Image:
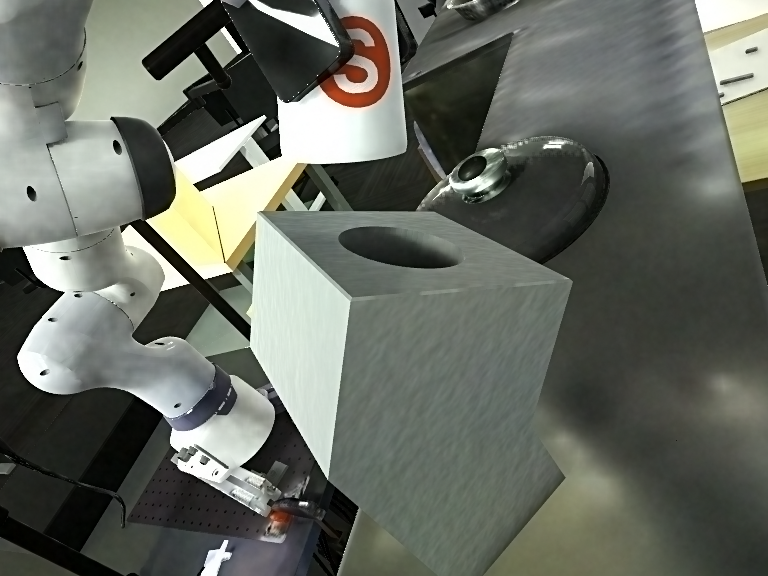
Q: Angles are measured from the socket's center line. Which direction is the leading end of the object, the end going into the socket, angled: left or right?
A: right

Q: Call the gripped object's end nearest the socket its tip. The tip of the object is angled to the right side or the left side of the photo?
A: It is angled to the right side.

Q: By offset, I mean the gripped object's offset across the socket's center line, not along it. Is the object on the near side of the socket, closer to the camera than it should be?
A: No

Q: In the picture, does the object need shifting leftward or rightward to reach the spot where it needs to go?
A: It needs shifting rightward.
